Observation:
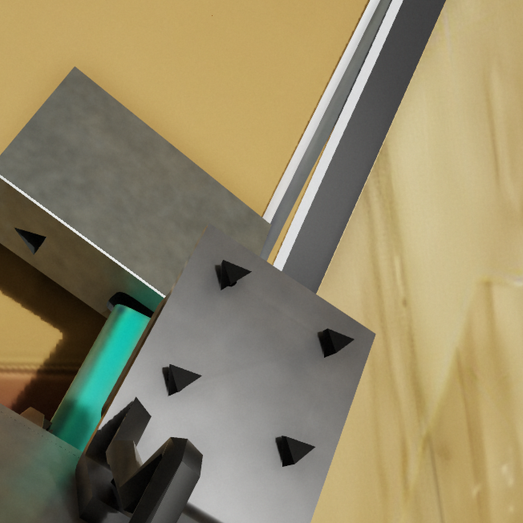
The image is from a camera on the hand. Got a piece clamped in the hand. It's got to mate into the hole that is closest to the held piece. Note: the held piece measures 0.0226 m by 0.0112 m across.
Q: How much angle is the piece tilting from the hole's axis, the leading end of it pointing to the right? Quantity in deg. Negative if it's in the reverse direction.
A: 1
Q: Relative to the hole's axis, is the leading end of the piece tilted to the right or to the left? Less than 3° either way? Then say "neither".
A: neither
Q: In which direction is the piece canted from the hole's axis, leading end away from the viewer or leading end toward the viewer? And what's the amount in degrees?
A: Away, 1°
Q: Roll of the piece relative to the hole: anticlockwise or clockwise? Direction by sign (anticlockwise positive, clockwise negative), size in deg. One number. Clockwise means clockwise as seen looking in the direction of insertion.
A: 14
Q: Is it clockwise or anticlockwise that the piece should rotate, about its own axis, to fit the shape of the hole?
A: Clockwise
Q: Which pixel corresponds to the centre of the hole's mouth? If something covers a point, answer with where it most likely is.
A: (142,319)
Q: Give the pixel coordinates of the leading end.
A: (147,324)
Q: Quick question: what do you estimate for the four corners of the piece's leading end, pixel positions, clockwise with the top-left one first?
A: (120,297), (184,331), (173,349), (111,317)
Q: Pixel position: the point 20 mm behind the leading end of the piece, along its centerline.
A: (122,374)
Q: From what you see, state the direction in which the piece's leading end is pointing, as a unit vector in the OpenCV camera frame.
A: [0.37, -0.74, 0.56]
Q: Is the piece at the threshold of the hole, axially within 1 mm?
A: Yes
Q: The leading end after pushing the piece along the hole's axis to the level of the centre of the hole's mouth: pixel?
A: (147,323)
